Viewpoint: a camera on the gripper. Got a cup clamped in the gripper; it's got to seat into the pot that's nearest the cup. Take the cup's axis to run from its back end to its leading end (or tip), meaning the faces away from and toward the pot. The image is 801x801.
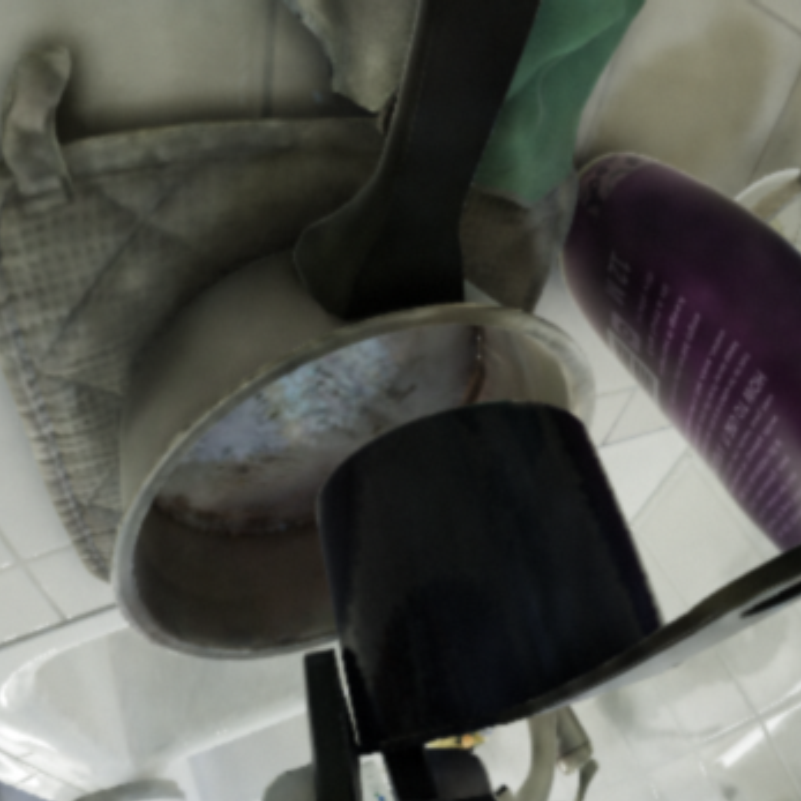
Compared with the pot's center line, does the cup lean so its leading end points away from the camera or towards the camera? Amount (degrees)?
towards, 6 degrees
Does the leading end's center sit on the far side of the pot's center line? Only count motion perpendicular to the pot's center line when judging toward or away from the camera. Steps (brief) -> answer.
Leading end at [451, 471], pot at [378, 525]
Gap along the axis ≈ 15.0 mm
Pushed straight in, it lands at [424, 429]
Its miss has a component of 59.0 px towards the camera
Scale that way ≈ 1.76 px/mm
Offset = 59.0 / 1.76 = 33.5 mm
Final answer: no
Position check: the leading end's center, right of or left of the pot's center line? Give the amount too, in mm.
right, 25.1 mm
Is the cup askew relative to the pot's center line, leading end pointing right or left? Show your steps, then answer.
Leading end at [451, 471]
50 mm back along its center line: [509, 666]
If it were straight, that would be at [558, 642]
The difference has a component of 53.6 px left
At about 4.45 px/mm, that's 53.6 / 4.45 = 12.0 mm
Its back end leans asin(12.0 / 50) = 14° that way, so its leading end points right
Final answer: right
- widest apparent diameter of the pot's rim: 495 px
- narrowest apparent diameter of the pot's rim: 259 px
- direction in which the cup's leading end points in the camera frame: [-0.24, -0.93, 0.29]
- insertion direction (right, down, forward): [-0.44, -0.80, 0.41]
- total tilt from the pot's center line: 15 degrees
